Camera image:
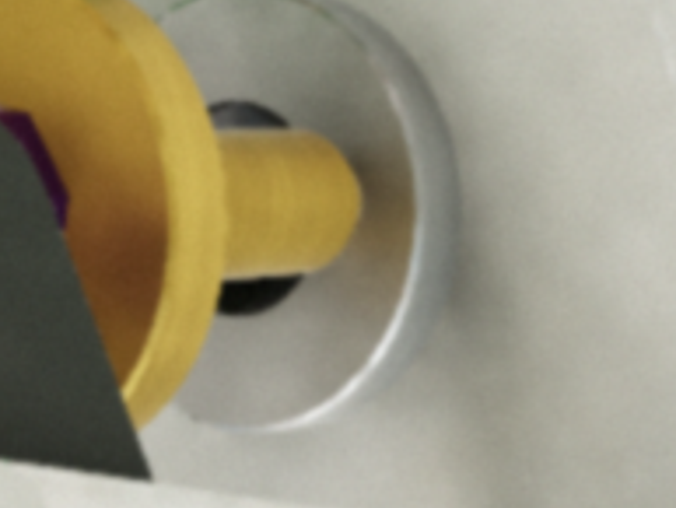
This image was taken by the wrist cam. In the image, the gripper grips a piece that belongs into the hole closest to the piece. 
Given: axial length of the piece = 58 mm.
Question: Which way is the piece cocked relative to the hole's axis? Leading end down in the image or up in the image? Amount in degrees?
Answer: Up, 1 degree

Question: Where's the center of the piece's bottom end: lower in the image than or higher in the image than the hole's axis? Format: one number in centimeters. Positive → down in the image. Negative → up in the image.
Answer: -0.05

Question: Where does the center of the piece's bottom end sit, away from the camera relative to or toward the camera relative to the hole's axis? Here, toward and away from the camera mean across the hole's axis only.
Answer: Toward

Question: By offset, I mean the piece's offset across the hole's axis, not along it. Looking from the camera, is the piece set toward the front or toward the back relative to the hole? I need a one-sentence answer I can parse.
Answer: It is set toward the front.

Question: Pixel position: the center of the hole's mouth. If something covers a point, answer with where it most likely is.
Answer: (234, 208)

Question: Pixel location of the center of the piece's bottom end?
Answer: (328, 199)

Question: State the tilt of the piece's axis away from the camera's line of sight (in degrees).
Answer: 36 degrees

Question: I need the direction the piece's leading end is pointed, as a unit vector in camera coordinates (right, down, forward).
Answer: [0.69, 0.01, 0.72]

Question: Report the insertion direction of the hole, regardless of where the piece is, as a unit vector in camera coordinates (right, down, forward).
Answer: [0.70, 0.03, 0.71]

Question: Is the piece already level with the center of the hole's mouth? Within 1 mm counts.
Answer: Yes

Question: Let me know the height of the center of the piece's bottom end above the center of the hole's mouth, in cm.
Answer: 0.05 cm

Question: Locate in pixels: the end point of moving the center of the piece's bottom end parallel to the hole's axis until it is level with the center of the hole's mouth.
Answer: (333, 199)

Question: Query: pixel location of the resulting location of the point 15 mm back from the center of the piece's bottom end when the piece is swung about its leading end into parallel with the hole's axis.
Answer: (151, 200)

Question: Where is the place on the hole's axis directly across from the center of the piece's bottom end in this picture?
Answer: (229, 208)
